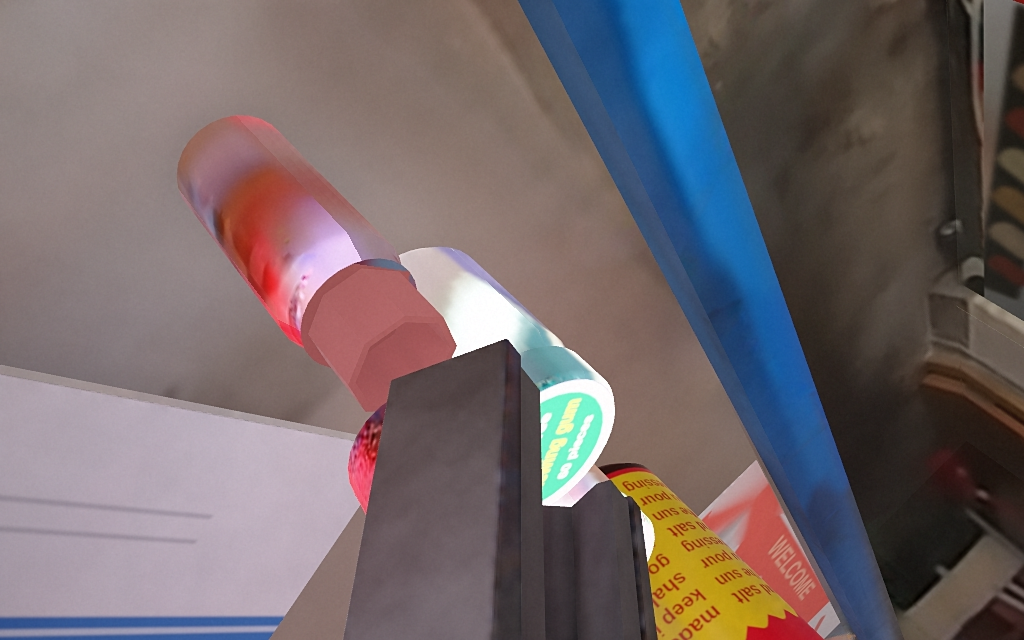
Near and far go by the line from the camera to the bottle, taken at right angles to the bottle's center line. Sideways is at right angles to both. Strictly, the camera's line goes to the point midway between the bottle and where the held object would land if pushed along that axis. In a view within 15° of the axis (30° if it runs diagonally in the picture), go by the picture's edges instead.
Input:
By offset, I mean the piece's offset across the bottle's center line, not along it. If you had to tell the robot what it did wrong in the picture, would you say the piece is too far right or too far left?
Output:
I'd say it's too far left.

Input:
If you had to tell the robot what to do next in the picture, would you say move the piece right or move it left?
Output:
I'd say move it right.

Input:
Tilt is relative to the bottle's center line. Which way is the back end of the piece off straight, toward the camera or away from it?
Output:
Toward the camera, by 11°.

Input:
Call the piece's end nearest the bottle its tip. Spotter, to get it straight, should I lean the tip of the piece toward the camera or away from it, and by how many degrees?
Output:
Toward the camera, 11°

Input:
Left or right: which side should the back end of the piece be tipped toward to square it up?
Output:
Right

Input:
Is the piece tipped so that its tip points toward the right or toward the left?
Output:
Its tip points toward the right.
